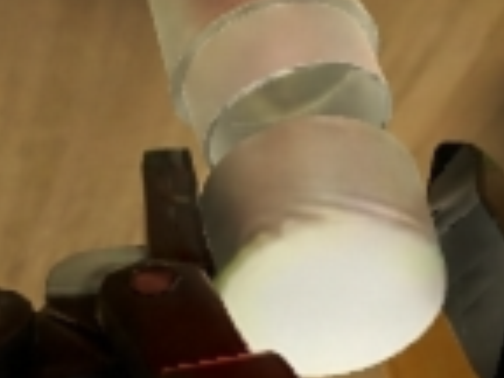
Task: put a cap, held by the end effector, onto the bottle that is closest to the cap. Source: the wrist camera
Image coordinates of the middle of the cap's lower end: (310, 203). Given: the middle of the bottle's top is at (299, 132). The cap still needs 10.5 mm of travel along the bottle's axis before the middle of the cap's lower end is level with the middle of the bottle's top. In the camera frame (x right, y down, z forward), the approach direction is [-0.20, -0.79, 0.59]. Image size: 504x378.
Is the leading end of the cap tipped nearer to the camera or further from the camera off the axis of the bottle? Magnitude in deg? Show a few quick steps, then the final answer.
Leading end at (310, 203)
20 mm back along its center line: (333, 307)
If it were straight, that would be at (350, 320)
The difference has a component of 14.2 px nearer to the camera
At about 3.36 px/mm, that's 14.2 / 3.36 = 4.2 mm
Its back end leans asin(4.2 / 20) = 12° that way, so its leading end points further from the camera
So: 12 deg further

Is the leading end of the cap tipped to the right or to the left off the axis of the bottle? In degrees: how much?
5 deg right

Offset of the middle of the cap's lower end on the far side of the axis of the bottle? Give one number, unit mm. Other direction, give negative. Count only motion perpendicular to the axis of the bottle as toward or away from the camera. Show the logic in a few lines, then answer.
Leading end at (310, 203), bottle at (299, 132)
Gap along the axis ≈ 10.5 mm
Pushed straight on, it lands at (290, 147)
Its miss has a component of 11.5 px further from the camera
Scale that way ≈ 3.93 px/mm
Offset = 11.5 / 3.93 = 2.9 mm
So: 2.9

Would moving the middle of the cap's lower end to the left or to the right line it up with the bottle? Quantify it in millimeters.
2.0 mm right
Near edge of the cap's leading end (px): (282, 121)
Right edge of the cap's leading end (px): (419, 171)
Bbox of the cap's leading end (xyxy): [197, 115, 419, 280]
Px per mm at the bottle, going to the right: 6.7
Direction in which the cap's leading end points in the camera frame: [-0.06, -0.68, 0.73]
